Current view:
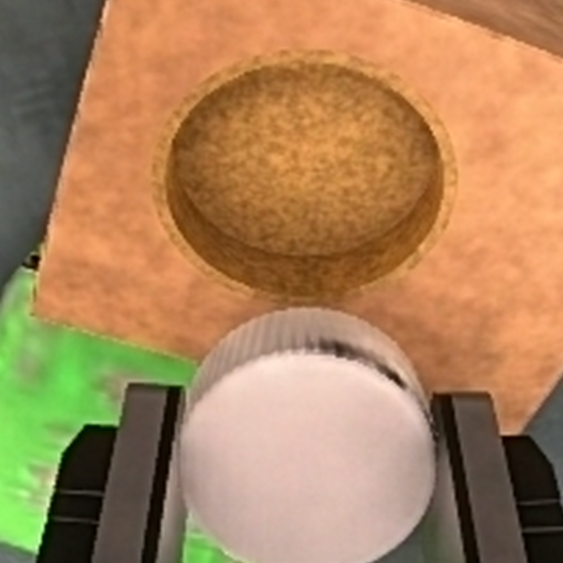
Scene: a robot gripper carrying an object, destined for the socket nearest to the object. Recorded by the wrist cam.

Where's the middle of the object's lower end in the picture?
(306, 415)
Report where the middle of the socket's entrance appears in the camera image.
(304, 188)
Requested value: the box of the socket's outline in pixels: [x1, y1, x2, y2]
[164, 63, 444, 295]
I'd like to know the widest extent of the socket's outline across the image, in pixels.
280 px
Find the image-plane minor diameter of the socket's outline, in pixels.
232 px
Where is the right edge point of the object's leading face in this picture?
(424, 414)
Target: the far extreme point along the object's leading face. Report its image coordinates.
(306, 516)
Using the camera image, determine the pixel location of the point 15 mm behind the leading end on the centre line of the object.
(308, 470)
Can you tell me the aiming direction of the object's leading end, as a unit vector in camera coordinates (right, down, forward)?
[0.00, -0.26, 0.96]
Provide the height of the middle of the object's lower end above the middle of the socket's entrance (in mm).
19.2 mm
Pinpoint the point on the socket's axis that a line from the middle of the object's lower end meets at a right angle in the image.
(303, 279)
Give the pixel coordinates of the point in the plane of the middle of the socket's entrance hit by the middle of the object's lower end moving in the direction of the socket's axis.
(306, 320)
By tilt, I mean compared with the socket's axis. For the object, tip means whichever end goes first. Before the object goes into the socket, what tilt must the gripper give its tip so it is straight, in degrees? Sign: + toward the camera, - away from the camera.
+21.0°
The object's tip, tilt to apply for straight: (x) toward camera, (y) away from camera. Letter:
x
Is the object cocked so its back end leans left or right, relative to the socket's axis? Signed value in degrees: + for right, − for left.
1.0
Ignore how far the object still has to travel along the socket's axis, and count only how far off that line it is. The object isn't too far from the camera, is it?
Yes, it is.
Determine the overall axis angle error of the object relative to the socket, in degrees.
21.0 degrees
